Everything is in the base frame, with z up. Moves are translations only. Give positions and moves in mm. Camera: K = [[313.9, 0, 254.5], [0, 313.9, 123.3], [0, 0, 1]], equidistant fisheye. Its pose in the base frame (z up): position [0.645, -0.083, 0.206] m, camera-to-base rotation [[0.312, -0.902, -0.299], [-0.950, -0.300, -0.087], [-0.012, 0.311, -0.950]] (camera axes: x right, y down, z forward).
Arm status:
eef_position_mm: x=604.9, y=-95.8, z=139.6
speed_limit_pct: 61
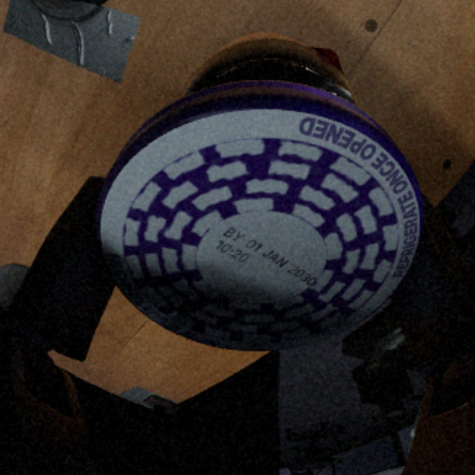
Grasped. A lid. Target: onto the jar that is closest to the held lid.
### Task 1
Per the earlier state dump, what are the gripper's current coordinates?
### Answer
x=604.9, y=-95.8, z=139.6

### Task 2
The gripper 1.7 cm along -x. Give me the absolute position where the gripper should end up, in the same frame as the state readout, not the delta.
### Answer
x=587.9, y=-95.8, z=139.6

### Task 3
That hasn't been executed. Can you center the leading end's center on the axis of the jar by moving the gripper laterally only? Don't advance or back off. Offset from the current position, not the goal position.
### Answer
x=3.5, y=-2.2, z=0.0
